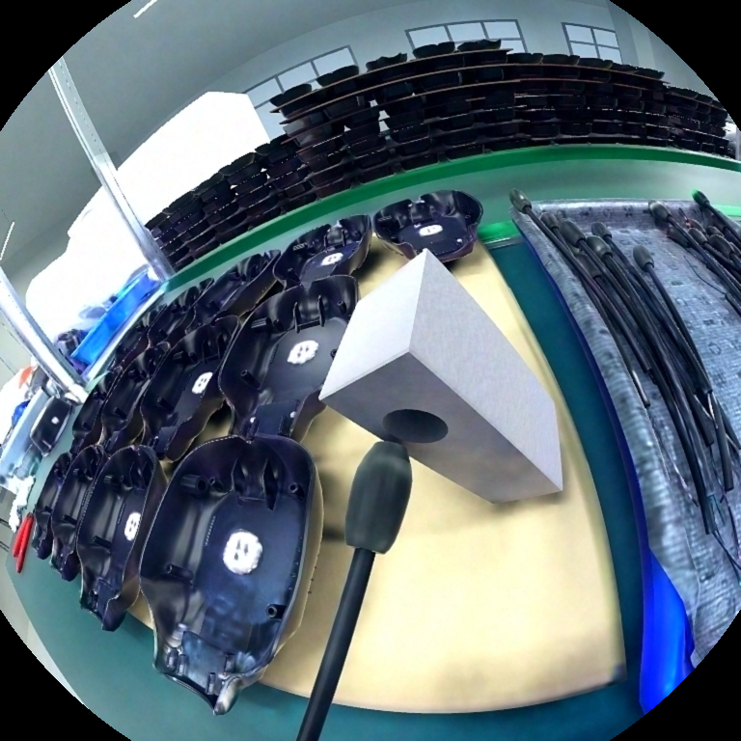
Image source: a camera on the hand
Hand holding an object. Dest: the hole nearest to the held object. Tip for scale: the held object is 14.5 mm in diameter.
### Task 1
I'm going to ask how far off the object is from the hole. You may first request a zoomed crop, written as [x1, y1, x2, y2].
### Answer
[270, 370, 540, 640]
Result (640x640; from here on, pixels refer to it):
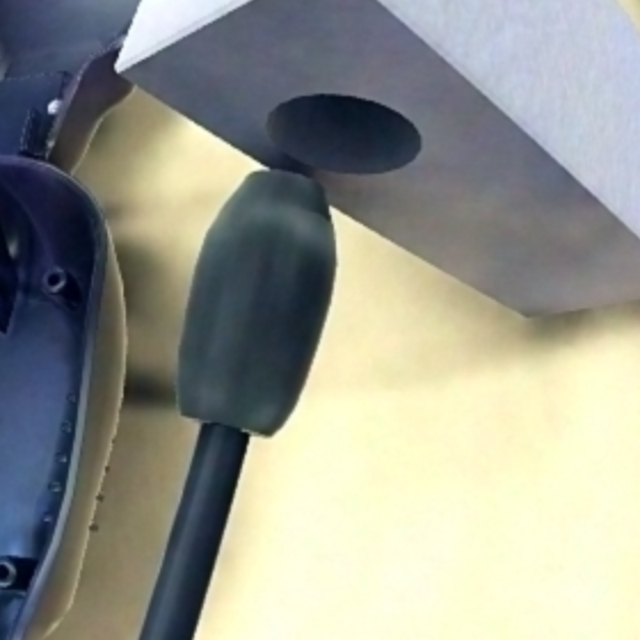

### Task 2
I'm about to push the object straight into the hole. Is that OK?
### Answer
No. Shift the object 4.9 mm right and 10.5 mm closer to the camera. Then guide it straight in.
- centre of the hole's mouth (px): [343, 137]
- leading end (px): [285, 188]
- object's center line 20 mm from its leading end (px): [244, 363]
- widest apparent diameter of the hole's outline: 156 px
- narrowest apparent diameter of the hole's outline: 77 px
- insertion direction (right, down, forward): [0.22, -0.75, 0.62]
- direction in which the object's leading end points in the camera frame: [0.23, -0.77, 0.60]
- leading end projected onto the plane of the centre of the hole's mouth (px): [288, 174]
